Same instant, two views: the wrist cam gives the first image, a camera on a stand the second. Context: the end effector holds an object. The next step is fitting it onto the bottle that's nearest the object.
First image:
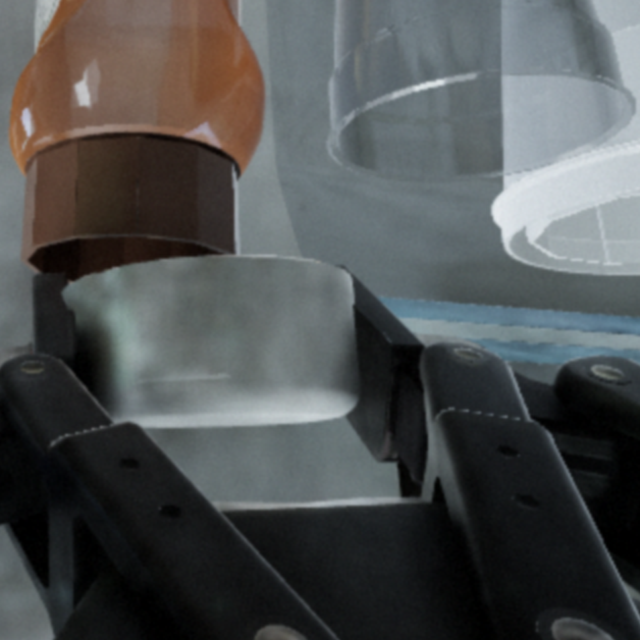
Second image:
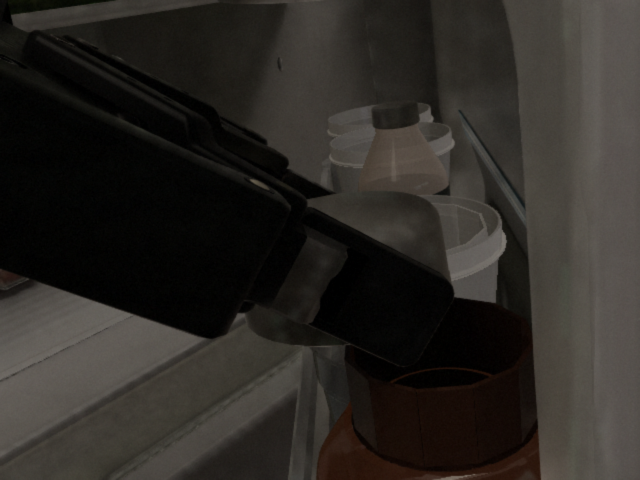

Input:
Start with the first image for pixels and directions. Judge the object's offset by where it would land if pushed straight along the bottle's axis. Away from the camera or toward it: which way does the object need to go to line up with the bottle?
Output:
away
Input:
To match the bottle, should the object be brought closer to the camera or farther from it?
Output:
Farther
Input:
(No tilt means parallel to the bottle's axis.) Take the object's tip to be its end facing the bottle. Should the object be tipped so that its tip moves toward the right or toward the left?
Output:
Its tip should move toward the right.
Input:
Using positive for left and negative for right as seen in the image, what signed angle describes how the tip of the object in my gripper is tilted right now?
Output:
4°
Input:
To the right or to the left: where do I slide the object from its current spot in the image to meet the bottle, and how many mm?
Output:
To the left, 14.7 mm
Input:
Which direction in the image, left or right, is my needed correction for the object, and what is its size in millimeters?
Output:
Left, 14.7 mm
